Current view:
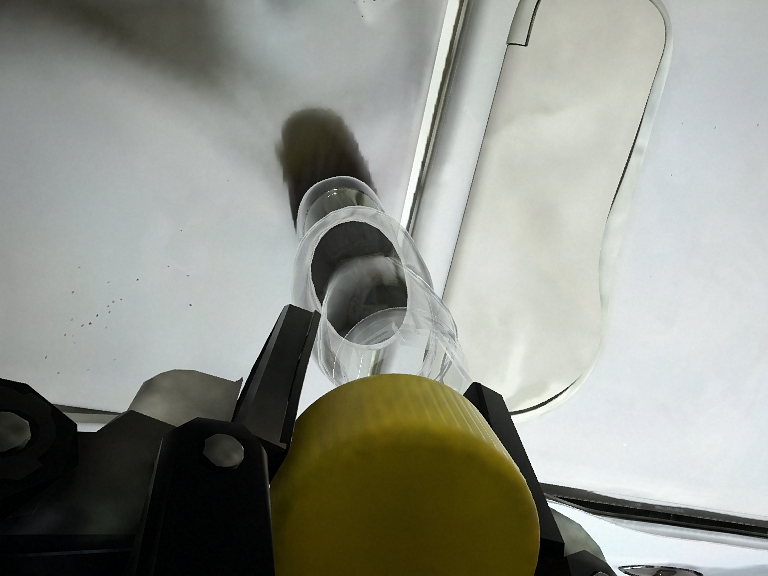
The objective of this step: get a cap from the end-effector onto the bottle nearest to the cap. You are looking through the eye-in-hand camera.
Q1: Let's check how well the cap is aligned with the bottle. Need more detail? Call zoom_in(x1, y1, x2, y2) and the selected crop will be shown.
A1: zoom_in(120, 166, 530, 576)
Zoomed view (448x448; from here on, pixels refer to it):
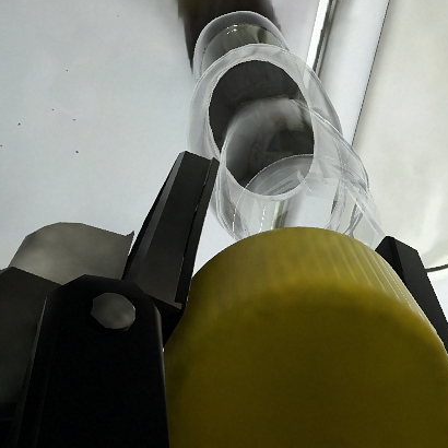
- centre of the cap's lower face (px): (293, 344)
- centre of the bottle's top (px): (320, 258)
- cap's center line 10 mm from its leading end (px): (304, 392)
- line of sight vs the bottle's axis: 27.1 degrees
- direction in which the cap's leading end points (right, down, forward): [-0.13, -0.20, 0.97]
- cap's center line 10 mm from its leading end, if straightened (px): (304, 393)
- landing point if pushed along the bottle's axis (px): (272, 252)

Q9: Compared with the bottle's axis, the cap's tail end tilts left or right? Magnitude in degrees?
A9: 0.4 degrees right

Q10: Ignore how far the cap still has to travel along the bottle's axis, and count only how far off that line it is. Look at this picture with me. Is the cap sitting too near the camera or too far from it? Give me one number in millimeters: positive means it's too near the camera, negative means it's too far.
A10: +5 mm

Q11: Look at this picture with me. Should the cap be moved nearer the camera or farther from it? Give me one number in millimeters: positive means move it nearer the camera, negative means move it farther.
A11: -5 mm
